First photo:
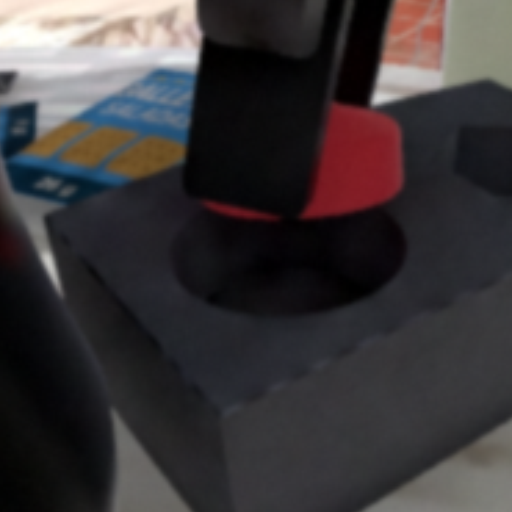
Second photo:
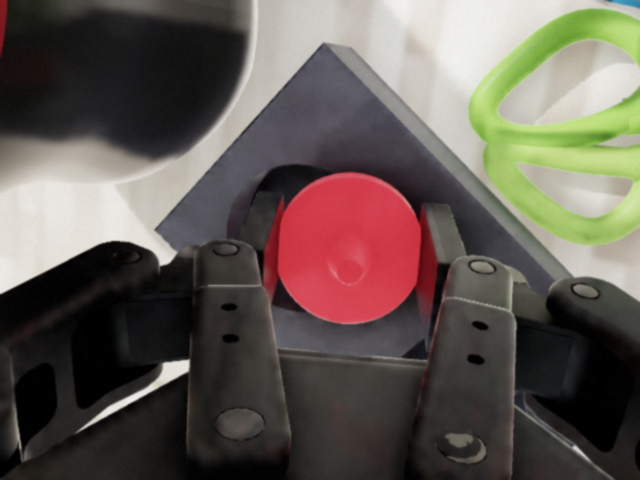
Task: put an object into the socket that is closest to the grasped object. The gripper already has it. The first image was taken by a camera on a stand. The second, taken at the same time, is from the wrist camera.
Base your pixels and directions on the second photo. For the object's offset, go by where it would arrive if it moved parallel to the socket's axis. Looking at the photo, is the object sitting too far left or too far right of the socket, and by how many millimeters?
Too far right, 15 mm

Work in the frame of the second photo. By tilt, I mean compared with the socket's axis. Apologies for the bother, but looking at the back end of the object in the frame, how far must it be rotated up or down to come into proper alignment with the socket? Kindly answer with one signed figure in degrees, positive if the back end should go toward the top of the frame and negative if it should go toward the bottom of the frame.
-4.1°

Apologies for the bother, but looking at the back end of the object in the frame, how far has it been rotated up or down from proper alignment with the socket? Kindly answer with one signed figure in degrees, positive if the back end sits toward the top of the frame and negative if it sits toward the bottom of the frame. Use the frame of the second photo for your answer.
+4.1°

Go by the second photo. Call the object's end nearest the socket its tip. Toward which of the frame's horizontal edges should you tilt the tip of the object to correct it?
Toward the top edge

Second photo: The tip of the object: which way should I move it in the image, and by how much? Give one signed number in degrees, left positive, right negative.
-10.4°
